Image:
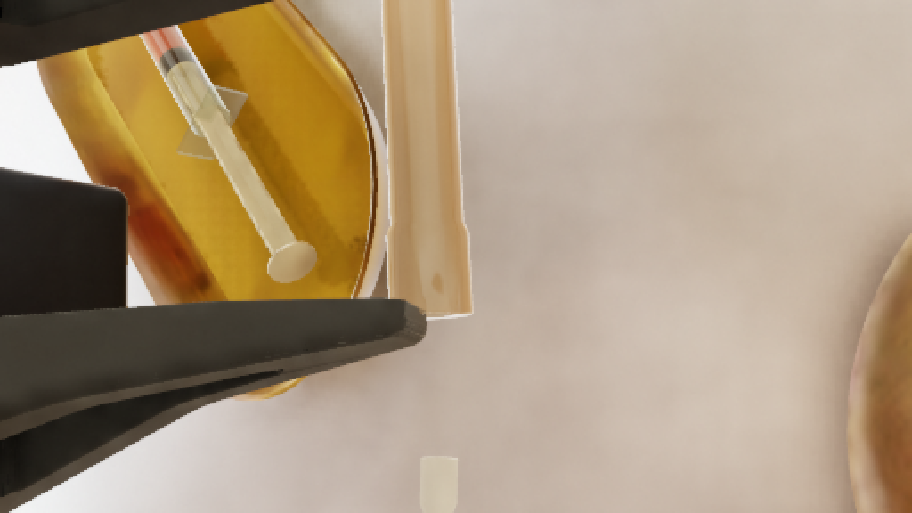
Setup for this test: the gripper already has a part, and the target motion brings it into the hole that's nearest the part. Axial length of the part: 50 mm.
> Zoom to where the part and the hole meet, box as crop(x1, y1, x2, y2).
crop(270, 213, 570, 513)
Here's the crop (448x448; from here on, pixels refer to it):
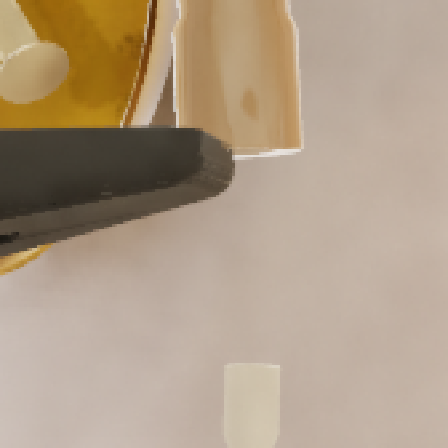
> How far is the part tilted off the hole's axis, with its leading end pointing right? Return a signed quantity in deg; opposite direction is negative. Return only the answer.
7
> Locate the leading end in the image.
[252, 363]
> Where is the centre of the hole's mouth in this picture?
[239, 150]
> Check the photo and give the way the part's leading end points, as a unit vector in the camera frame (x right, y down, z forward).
[0.03, -0.99, 0.10]
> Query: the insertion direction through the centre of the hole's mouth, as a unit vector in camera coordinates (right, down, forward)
[-0.09, -0.99, 0.13]
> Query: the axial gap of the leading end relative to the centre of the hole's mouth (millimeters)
15.4
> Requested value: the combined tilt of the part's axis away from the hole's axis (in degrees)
7
